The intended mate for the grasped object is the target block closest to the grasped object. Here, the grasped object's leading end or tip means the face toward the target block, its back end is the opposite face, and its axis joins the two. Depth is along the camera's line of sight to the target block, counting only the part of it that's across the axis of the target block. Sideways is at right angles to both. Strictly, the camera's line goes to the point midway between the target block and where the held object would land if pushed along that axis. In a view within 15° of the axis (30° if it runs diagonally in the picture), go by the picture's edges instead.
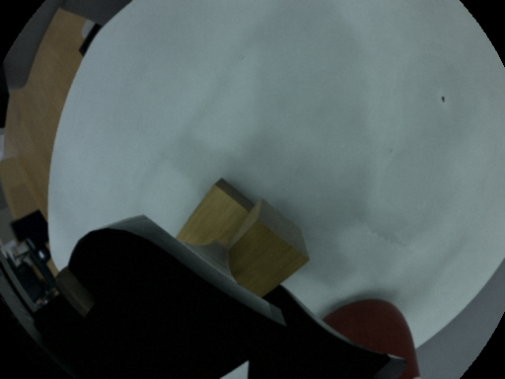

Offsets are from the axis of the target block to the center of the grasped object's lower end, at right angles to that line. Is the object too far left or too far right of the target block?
right
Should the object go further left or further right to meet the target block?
left
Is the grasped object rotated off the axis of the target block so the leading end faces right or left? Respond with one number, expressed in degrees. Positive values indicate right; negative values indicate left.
-0.6
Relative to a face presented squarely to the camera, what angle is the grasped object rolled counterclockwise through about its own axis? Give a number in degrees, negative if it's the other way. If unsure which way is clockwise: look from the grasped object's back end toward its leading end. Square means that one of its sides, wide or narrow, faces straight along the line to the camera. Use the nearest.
-28.4
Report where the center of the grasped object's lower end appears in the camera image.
(248, 249)
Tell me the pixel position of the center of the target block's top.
(205, 234)
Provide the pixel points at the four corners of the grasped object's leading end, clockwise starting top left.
(261, 197), (302, 230), (238, 286), (202, 262)
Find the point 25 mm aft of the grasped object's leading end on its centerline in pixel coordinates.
(242, 277)
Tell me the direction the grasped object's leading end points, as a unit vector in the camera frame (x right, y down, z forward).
[0.10, -0.27, 0.96]
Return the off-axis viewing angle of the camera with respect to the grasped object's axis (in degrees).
34.2 deg
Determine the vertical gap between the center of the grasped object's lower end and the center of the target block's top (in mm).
0.9 mm
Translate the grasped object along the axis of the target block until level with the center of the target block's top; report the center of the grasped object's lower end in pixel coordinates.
(248, 248)
